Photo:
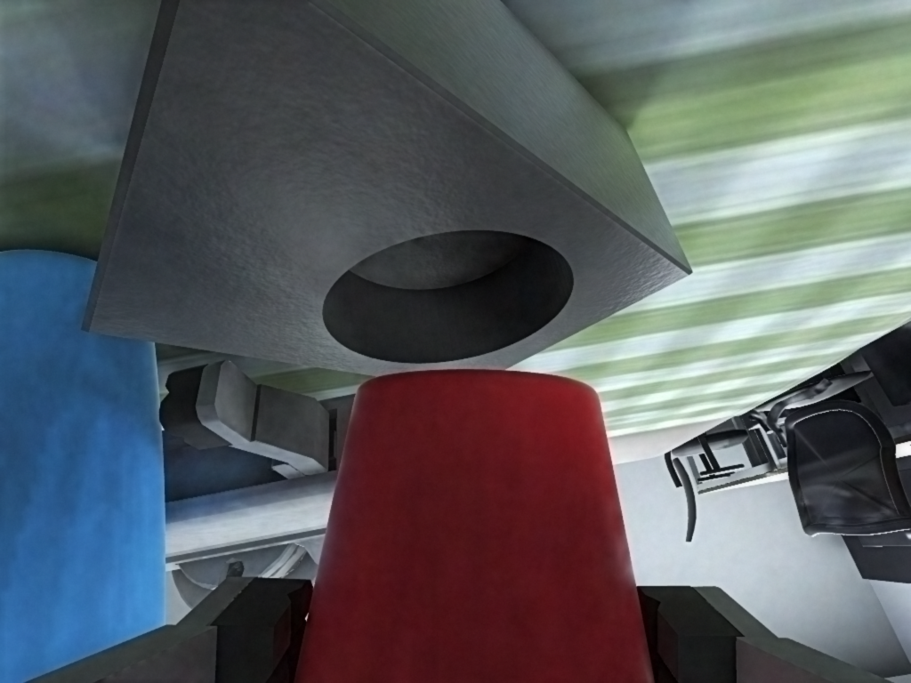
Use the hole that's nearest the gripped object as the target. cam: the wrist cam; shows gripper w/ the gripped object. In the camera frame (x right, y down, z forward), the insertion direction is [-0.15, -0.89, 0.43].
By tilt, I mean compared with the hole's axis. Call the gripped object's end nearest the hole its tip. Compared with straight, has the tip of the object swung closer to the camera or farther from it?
closer
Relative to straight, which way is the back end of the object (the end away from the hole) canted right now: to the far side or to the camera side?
Far side
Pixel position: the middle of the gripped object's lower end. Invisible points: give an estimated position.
x=475, y=389
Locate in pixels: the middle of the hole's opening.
x=450, y=312
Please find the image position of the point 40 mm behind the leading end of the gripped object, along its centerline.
x=473, y=611
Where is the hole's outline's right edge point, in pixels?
x=572, y=291
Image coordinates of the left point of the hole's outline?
x=330, y=334
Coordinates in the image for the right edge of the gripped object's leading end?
x=593, y=391
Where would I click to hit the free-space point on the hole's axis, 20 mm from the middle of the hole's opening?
x=465, y=398
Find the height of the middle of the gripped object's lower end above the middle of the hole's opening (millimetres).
18.4 mm
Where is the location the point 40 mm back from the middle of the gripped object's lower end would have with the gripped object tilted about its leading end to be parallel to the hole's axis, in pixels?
x=517, y=619
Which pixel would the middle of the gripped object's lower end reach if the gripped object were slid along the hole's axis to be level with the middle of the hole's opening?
x=461, y=311
